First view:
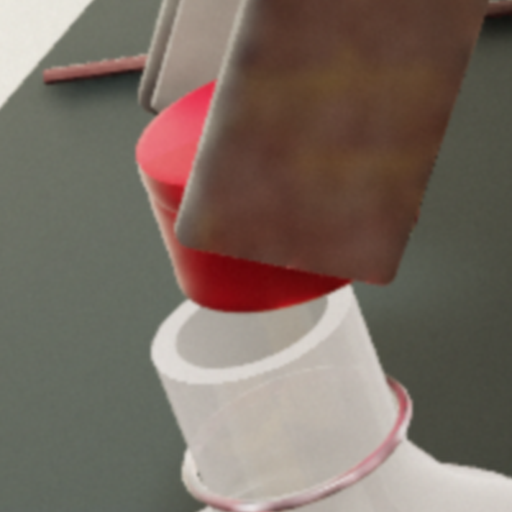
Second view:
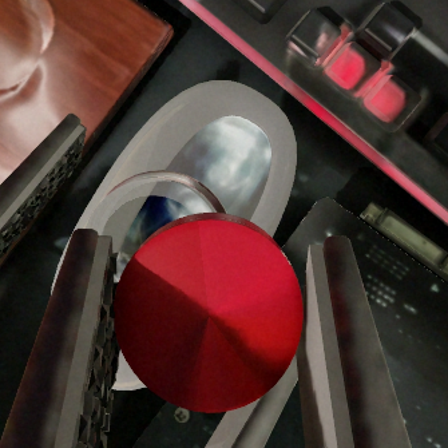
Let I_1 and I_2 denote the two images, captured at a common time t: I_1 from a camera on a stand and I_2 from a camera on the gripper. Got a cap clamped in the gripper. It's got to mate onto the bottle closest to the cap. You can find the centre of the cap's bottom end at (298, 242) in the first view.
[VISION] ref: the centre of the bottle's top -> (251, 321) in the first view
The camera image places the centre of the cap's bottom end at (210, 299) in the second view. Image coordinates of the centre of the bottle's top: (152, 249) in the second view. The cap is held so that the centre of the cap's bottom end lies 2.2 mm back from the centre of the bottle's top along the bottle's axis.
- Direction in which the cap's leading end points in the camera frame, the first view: [0.34, 0.81, 0.48]
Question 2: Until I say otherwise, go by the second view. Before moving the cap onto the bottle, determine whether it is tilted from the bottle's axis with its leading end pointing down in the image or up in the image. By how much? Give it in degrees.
1 deg up
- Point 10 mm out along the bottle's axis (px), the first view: (224, 252)
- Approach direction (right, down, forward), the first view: [0.35, 0.80, 0.49]
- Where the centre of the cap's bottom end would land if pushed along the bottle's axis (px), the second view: (210, 298)
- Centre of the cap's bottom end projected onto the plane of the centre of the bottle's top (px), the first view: (303, 257)
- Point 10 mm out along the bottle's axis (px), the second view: (147, 253)
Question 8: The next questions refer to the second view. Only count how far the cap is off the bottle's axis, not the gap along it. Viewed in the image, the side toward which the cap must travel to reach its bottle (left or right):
Left
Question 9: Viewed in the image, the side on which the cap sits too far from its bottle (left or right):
Right
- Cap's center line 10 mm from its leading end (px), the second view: (209, 308)
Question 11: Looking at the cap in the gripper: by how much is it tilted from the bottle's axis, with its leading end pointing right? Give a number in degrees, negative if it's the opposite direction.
-1
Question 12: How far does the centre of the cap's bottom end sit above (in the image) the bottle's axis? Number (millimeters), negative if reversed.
-8.6
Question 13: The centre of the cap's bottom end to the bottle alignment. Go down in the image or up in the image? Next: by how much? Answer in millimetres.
8.6 mm up
